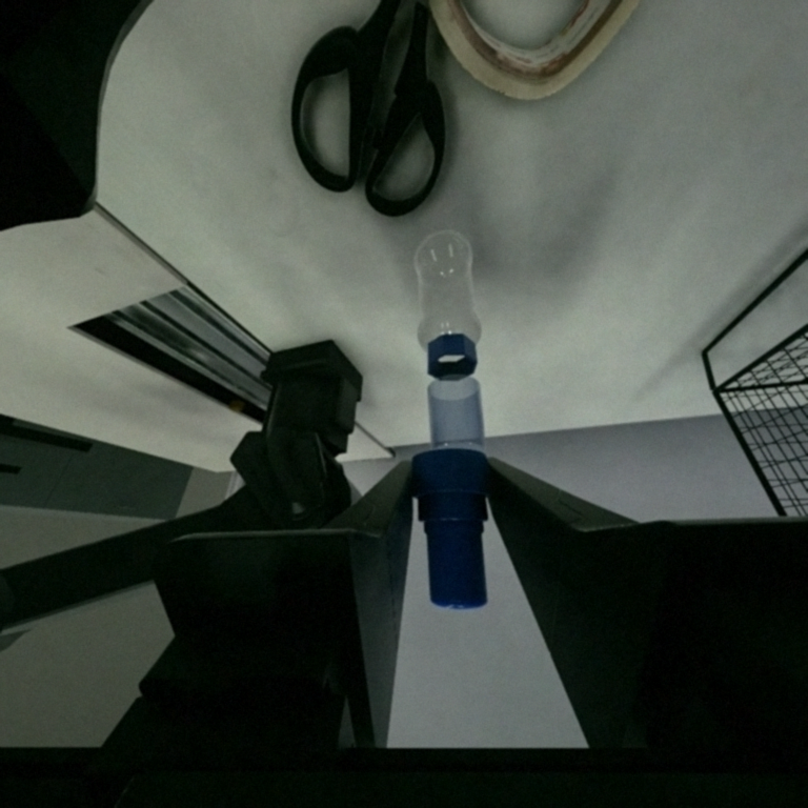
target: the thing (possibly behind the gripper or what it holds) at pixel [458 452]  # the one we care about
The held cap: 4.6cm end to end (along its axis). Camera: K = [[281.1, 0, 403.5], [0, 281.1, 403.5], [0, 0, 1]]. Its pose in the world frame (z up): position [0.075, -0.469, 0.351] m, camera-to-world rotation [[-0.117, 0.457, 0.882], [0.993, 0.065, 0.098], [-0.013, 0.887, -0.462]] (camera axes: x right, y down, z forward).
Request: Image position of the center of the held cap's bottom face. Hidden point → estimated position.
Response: (448, 458)
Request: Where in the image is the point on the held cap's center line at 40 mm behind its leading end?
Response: (457, 583)
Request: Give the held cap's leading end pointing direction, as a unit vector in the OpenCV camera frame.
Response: [0.00, -0.90, 0.44]
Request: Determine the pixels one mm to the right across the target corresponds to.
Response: 2.6
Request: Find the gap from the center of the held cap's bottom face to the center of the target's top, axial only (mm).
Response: 2.8 mm
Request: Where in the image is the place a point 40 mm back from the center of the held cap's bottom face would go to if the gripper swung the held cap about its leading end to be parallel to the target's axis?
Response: (456, 584)
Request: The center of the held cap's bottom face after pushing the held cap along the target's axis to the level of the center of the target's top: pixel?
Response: (447, 451)
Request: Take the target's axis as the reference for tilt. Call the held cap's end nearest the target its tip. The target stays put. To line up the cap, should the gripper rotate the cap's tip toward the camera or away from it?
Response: Rotate the tip 2° away from the camera.
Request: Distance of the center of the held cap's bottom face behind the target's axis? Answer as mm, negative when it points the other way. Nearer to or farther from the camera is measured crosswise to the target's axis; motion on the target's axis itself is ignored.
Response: -1.7
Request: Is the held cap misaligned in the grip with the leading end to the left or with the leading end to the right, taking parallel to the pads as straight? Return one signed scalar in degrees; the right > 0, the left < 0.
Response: +1
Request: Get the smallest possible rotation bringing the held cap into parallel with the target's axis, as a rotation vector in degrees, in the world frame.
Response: [1, -2, 0]
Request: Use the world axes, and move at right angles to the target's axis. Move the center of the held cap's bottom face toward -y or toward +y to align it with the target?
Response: +y
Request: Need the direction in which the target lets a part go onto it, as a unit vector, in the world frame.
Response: [0.00, 0.00, -1.00]
